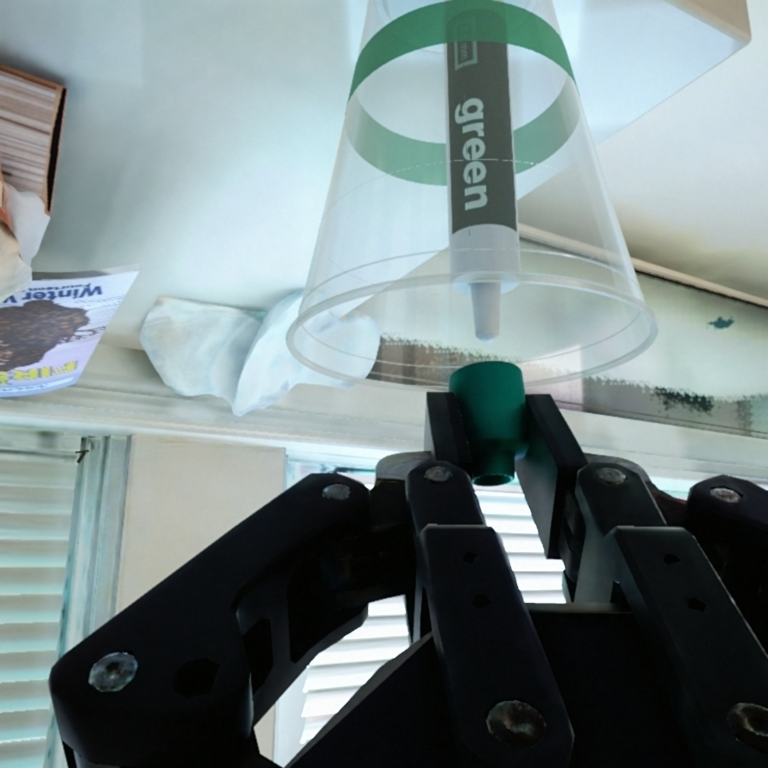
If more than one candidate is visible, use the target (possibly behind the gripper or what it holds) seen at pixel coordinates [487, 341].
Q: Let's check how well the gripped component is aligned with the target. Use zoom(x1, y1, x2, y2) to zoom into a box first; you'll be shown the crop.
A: zoom(390, 320, 610, 540)
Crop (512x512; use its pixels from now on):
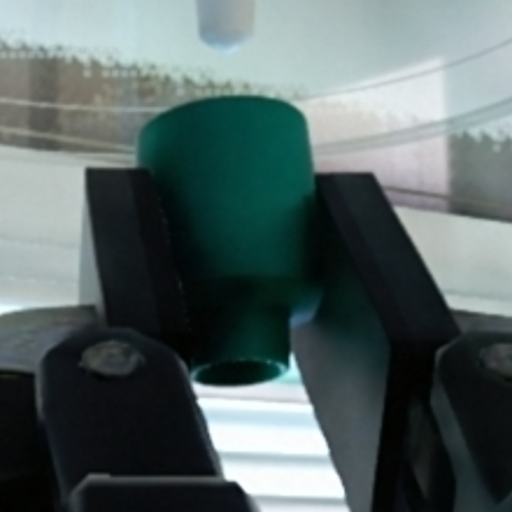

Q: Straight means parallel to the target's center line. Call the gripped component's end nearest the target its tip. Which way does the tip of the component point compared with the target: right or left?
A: Left

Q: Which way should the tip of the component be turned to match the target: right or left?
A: Right

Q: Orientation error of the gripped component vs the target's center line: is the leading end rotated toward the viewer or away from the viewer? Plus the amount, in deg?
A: 12° away

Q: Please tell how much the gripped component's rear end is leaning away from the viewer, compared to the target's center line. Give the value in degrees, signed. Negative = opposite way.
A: -12

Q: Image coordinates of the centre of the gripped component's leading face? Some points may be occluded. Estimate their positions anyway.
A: [220, 128]

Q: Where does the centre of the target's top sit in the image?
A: [227, 50]

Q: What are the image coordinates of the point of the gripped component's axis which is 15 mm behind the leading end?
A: [229, 259]

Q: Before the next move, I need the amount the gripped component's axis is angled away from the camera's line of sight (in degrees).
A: 63

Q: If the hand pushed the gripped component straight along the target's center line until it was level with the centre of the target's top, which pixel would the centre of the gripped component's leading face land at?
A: [217, 54]

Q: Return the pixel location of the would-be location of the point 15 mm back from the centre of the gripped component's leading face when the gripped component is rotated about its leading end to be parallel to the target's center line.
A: [225, 268]
